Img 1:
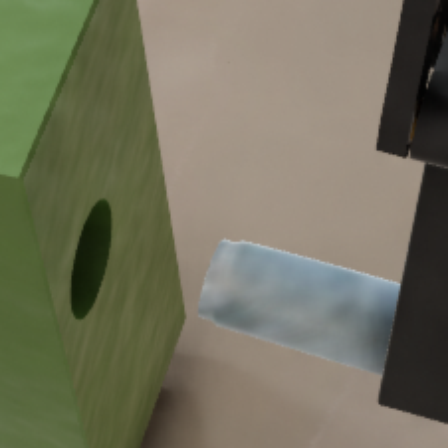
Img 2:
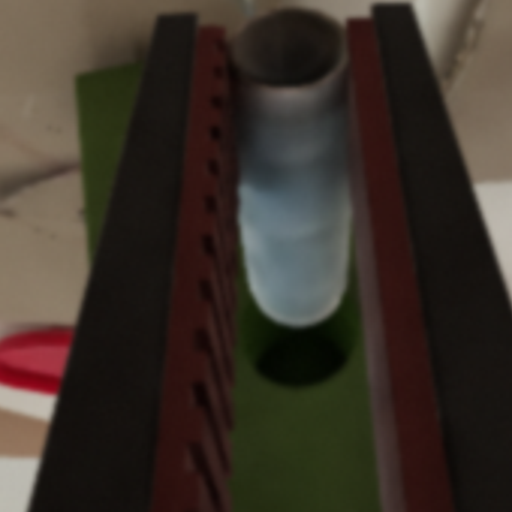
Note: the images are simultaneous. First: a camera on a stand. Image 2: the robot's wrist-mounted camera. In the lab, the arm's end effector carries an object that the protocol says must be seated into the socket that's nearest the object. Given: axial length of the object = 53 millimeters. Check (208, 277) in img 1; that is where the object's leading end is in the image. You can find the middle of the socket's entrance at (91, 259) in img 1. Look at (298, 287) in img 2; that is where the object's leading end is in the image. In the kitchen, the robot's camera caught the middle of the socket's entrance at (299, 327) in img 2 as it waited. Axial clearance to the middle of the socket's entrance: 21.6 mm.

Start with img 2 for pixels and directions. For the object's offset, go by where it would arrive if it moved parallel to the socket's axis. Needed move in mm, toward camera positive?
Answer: -1.7 mm
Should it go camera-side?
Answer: No.
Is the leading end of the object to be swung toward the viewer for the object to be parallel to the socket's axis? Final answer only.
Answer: No
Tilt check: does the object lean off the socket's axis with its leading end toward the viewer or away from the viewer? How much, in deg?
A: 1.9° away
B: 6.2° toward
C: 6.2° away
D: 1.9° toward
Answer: B
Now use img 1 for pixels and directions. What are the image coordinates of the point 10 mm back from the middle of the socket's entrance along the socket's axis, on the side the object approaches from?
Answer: (145, 270)
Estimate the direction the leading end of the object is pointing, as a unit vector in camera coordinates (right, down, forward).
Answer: [-0.94, -0.27, 0.21]
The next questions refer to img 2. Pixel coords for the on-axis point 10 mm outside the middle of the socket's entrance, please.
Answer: (298, 305)
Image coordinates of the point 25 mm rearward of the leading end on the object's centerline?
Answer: (295, 195)
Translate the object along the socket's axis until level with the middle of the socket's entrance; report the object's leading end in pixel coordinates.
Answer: (301, 336)
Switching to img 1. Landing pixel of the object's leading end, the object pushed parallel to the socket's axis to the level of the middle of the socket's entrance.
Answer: (90, 253)
